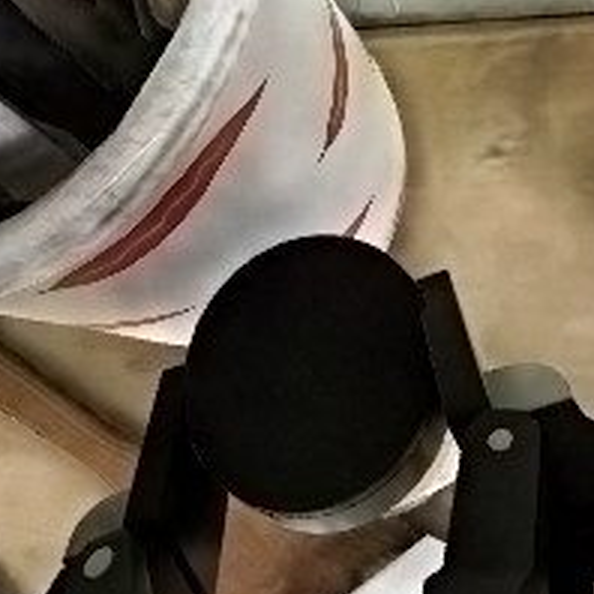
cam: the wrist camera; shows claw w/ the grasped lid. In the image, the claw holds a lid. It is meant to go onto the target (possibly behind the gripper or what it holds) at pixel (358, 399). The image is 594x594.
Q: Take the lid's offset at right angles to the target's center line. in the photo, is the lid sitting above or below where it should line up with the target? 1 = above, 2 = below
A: 1

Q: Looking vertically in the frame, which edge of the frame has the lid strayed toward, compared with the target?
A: The top edge

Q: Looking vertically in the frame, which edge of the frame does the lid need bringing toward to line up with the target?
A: The bottom edge

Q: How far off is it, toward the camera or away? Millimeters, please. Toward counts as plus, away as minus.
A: +3.0 mm

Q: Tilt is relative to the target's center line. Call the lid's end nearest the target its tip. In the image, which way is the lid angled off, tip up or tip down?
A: Tip down

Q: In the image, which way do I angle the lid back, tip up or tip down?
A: Tip up
